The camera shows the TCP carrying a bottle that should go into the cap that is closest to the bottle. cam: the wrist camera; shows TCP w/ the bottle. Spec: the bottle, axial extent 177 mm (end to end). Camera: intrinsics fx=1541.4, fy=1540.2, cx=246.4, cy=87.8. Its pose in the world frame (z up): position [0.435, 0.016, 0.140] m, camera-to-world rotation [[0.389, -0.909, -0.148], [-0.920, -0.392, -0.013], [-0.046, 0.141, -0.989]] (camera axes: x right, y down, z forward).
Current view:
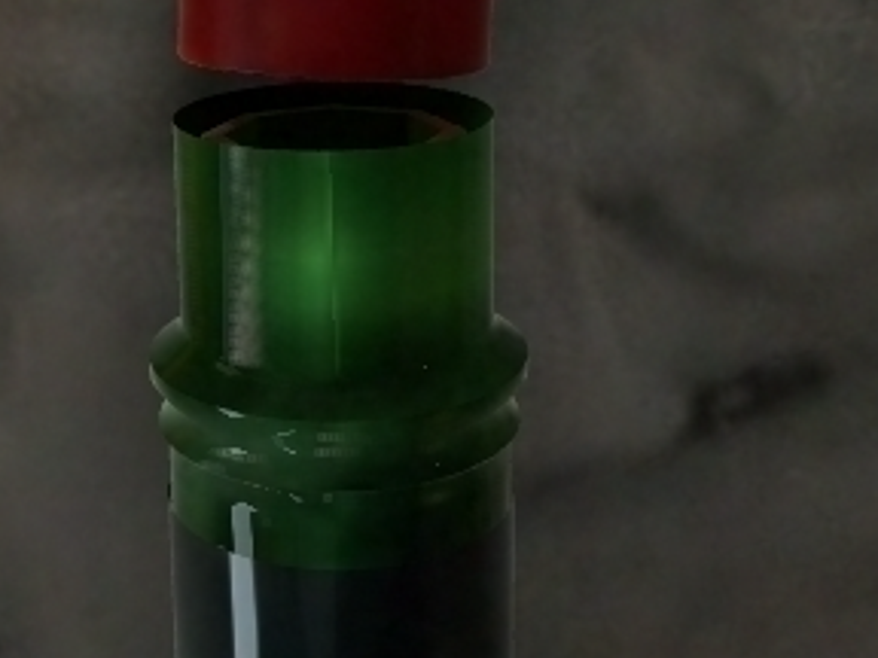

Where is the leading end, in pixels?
(332, 112)
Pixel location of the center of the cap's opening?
(333, 59)
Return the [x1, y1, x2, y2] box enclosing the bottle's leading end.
[173, 81, 493, 150]
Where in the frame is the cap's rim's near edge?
(332, 79)
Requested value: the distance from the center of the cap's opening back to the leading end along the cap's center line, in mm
3
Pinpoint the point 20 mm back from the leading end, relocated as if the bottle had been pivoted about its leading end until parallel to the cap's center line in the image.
(322, 388)
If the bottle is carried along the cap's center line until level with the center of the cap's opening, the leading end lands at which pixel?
(333, 74)
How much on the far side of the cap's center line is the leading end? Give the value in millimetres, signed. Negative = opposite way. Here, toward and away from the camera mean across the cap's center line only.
-9
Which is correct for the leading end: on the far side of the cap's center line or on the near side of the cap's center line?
near side
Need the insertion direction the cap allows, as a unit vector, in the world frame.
[0.93, 0.37, 0.00]
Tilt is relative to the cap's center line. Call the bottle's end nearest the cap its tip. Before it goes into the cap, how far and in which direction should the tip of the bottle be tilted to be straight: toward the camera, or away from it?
4° away from the camera
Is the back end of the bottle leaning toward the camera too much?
No
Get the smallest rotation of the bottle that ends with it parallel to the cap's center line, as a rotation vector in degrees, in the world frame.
[-1, 3, -3]
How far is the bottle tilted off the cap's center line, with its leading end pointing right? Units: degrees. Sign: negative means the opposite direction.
-3
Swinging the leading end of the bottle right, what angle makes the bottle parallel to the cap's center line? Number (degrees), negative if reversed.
3
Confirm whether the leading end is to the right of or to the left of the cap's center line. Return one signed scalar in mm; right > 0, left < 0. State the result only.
0
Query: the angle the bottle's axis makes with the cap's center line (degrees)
5
